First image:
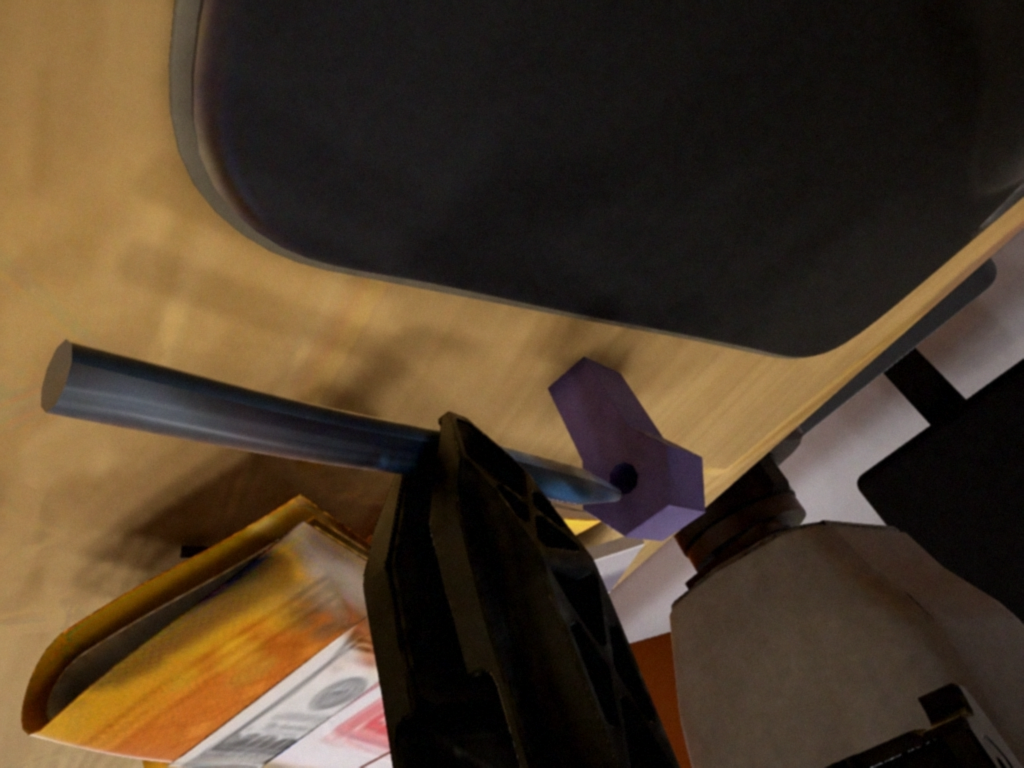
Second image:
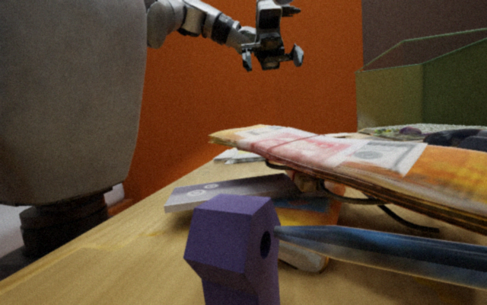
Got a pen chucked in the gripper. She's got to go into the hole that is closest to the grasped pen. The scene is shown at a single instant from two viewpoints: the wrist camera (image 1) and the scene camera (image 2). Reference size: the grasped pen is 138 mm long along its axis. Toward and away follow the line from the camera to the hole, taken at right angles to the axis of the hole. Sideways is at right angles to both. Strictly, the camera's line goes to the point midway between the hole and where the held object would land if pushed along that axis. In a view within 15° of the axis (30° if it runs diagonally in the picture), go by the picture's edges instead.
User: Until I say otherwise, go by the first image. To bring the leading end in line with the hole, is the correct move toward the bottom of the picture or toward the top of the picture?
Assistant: up
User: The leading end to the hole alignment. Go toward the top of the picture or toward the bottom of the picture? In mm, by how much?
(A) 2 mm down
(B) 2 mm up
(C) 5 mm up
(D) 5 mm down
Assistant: C
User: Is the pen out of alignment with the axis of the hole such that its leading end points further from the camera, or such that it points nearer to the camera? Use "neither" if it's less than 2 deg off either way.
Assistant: neither
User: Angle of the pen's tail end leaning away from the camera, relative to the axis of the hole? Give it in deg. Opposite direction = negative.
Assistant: 1
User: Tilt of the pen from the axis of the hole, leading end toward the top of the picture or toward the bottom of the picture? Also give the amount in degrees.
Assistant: 0 deg
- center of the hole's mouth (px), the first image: (623, 478)
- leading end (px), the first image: (615, 494)
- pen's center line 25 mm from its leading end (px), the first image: (562, 483)
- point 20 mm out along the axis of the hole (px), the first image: (584, 469)
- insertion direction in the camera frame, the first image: [0.63, 0.22, 0.74]
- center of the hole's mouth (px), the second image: (265, 244)
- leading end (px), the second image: (275, 231)
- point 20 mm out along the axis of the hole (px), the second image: (326, 255)
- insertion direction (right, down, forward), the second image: [-0.88, 0.02, 0.48]
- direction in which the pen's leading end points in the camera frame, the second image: [-0.88, 0.01, 0.47]
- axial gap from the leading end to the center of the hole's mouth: 2 mm
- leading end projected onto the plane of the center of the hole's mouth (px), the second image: (268, 230)
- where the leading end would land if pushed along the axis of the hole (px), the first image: (620, 495)
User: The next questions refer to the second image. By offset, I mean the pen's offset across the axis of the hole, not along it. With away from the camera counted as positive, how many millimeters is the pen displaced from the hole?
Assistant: 1 mm
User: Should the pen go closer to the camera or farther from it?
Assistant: Closer
